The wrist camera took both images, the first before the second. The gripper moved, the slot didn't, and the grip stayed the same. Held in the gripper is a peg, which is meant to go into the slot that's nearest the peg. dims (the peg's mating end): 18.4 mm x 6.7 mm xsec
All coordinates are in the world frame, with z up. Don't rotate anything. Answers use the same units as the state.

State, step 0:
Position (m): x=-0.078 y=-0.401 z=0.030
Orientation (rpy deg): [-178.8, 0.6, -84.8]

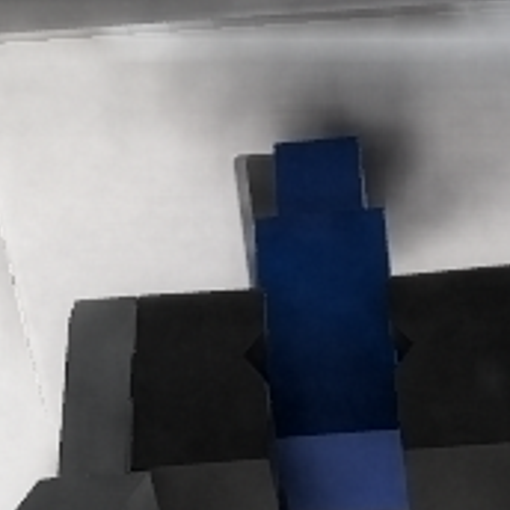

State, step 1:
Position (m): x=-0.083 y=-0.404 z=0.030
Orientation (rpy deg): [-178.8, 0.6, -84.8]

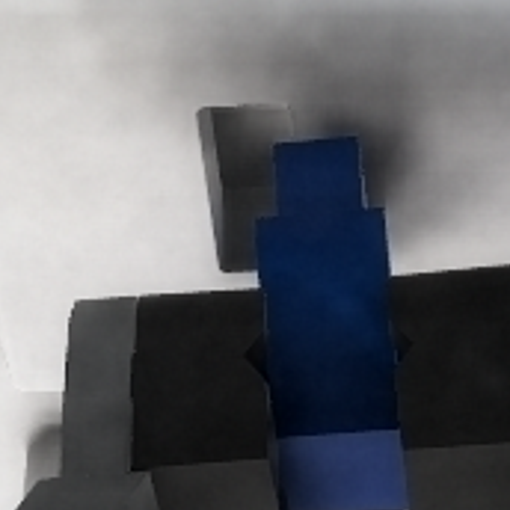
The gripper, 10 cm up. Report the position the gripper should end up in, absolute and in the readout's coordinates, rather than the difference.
x=-0.083 y=-0.404 z=0.130
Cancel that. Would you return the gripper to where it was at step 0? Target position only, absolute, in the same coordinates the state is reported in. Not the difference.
x=-0.078 y=-0.401 z=0.030
